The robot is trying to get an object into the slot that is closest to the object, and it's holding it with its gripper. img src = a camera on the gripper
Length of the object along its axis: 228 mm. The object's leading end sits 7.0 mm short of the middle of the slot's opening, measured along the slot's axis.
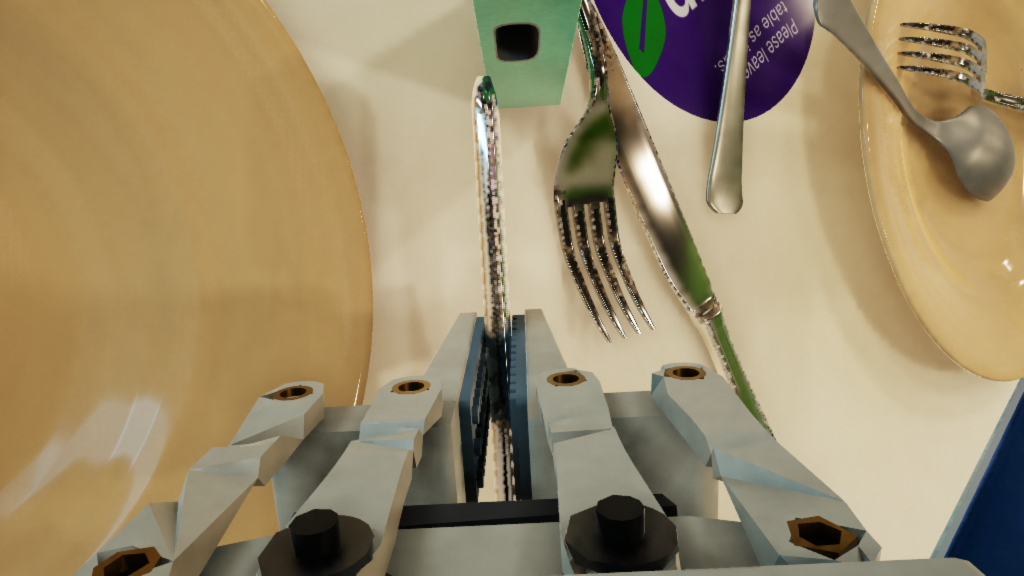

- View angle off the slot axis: 71°
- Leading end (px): (484, 80)
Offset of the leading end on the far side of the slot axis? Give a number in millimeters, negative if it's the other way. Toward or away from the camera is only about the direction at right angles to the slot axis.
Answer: 2
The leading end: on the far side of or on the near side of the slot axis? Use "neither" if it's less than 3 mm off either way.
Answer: neither
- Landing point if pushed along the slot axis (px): (482, 49)
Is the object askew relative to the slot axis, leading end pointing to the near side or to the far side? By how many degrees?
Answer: 1° to the near side
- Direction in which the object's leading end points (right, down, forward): [-0.05, -1.00, -0.01]
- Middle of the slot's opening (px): (517, 43)
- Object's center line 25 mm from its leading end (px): (490, 191)
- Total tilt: 1°
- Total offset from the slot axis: 8 mm
